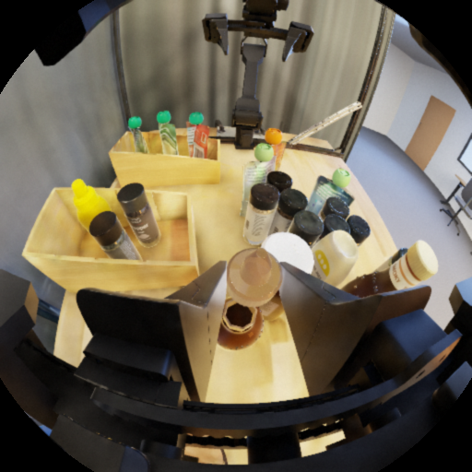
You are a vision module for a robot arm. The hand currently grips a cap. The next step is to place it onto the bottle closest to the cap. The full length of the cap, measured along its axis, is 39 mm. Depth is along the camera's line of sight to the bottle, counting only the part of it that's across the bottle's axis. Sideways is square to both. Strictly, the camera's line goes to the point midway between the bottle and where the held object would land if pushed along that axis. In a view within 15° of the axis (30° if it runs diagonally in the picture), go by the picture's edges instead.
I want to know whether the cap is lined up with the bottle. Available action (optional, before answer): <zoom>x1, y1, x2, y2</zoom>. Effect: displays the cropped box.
<zoom>170, 220, 310, 360</zoom>
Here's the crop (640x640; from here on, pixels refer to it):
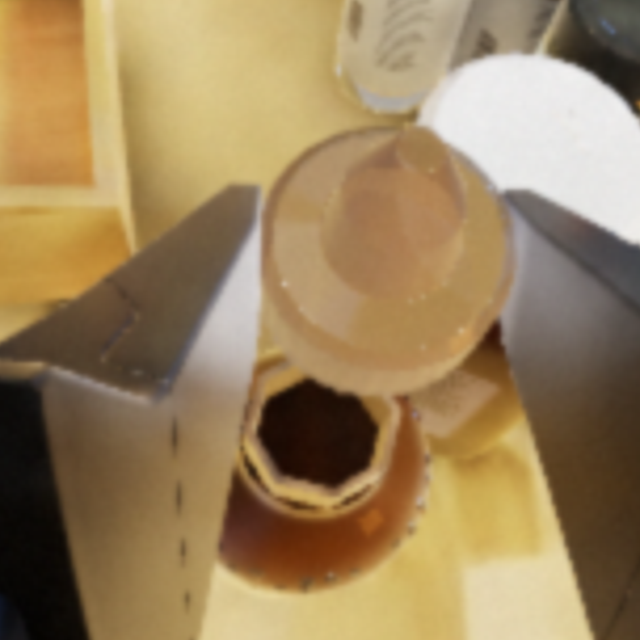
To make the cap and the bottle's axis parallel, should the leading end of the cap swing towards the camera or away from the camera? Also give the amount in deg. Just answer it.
Towards, 4.7 degrees
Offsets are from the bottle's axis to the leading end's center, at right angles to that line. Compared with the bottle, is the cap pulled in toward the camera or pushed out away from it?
Pushed out
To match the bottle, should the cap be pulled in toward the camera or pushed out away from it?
Pulled in
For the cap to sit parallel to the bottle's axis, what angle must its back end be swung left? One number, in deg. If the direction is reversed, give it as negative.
-0.5
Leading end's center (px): (374, 283)
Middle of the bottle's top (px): (323, 421)
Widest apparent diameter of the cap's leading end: 233 px
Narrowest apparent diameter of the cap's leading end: 219 px
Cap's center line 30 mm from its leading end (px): (407, 189)
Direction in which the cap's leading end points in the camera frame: [-0.03, 0.53, 0.85]
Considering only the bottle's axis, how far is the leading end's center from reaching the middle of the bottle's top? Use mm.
Can't tell exactly when looking along the axis: about 20 to 35 mm. A look from the side would help.
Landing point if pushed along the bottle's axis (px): (346, 354)
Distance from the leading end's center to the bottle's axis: 11.9 mm
